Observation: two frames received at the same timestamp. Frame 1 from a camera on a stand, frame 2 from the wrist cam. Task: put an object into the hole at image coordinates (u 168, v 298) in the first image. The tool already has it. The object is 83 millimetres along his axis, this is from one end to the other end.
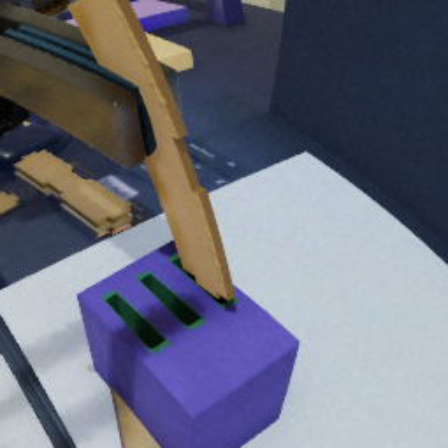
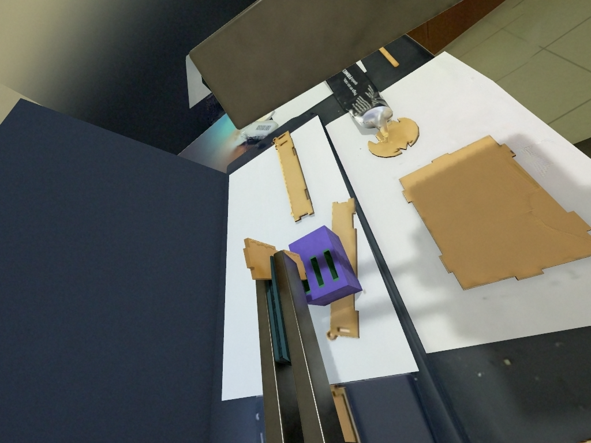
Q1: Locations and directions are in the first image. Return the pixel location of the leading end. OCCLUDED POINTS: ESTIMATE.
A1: [210, 288]
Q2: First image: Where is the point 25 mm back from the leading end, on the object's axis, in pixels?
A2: [187, 212]
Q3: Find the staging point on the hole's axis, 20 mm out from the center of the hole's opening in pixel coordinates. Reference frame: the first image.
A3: [163, 243]
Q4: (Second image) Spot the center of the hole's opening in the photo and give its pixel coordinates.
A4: [317, 270]
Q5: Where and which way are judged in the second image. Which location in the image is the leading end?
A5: [302, 267]
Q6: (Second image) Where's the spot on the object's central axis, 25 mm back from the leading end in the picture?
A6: [291, 265]
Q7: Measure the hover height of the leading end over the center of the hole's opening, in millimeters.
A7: 3.2
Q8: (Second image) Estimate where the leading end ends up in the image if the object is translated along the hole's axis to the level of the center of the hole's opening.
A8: [304, 267]
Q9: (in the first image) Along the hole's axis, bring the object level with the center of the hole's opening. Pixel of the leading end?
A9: [210, 296]
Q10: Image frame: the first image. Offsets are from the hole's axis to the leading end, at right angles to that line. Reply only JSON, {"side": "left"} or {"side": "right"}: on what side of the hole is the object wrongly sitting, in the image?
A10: {"side": "right"}
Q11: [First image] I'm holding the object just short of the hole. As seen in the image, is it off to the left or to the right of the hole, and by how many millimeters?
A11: To the right, 12.3 mm
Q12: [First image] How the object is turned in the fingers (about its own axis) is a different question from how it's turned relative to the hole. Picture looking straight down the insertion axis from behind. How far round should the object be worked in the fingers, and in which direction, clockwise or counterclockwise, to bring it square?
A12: 4° counterclockwise
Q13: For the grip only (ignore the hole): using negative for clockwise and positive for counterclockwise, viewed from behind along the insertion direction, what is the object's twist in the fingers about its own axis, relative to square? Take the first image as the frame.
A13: -4°
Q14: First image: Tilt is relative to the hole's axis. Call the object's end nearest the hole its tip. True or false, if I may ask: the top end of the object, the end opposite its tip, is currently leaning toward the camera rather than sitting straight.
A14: False
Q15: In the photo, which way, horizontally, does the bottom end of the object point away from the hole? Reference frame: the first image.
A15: Right
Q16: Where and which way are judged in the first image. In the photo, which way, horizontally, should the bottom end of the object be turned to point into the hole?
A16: Left
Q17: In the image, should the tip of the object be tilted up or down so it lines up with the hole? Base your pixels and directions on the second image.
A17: down
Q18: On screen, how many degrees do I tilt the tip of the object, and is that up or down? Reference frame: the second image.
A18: 3°, down
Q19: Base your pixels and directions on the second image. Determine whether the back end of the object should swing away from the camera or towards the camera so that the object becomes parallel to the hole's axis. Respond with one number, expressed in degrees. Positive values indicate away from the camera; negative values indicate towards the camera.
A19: +13
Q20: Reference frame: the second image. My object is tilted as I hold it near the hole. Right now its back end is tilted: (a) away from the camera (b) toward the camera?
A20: b
